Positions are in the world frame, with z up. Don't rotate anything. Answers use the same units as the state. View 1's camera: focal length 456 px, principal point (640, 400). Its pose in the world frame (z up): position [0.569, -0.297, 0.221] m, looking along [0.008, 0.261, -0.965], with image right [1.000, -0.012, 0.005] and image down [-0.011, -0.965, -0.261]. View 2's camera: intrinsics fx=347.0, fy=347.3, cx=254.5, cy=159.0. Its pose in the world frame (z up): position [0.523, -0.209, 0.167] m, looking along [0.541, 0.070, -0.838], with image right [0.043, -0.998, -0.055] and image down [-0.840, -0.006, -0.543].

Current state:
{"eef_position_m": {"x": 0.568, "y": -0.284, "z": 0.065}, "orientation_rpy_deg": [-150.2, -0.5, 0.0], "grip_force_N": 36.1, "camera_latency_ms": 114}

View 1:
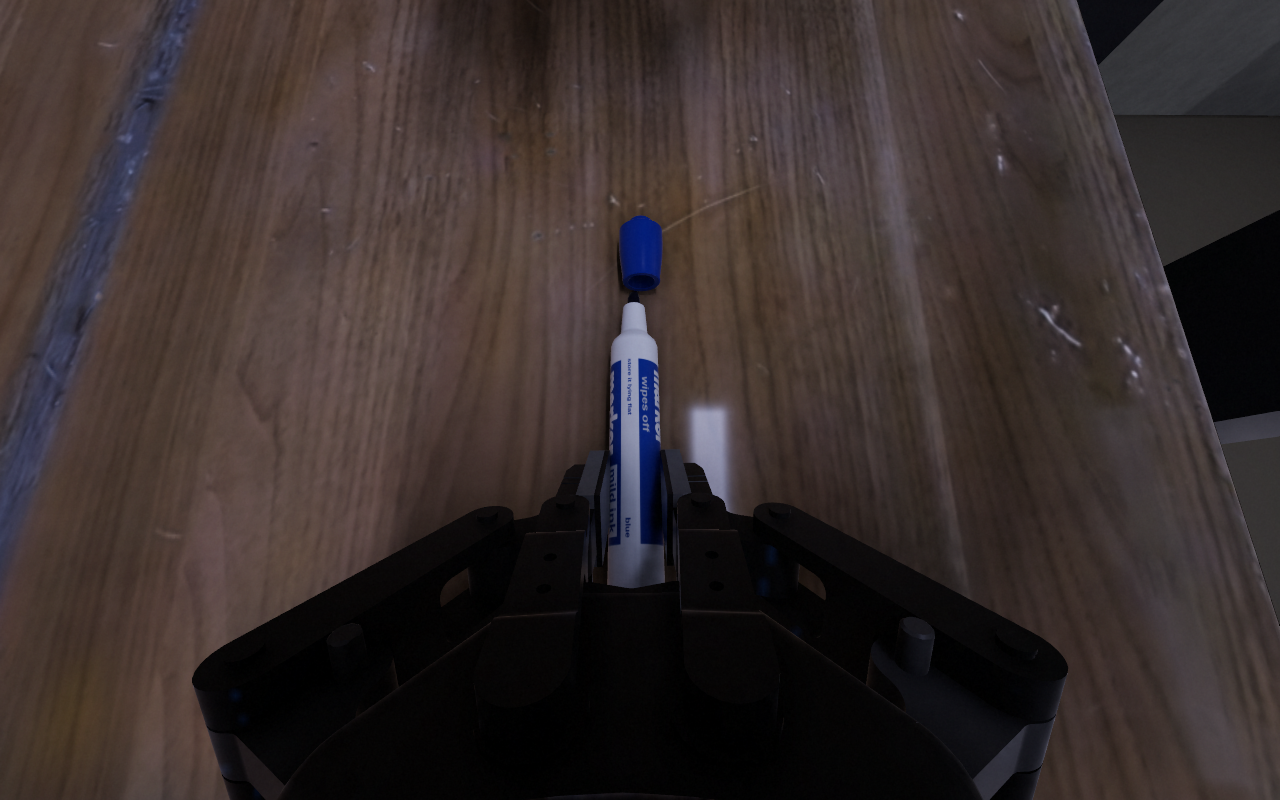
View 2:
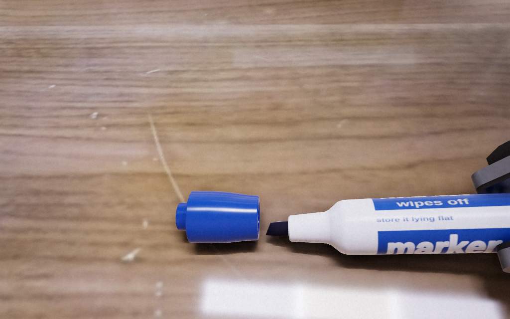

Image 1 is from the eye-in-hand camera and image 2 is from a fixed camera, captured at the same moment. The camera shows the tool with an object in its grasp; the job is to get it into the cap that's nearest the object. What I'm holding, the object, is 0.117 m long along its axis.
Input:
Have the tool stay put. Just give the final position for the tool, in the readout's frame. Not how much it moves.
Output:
{"x": 0.568, "y": -0.284, "z": 0.065}
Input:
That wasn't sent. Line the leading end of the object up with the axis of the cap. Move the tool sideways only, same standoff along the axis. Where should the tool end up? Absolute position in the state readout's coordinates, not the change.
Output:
{"x": 0.572, "y": -0.284, "z": 0.068}
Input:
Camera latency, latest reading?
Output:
114 ms
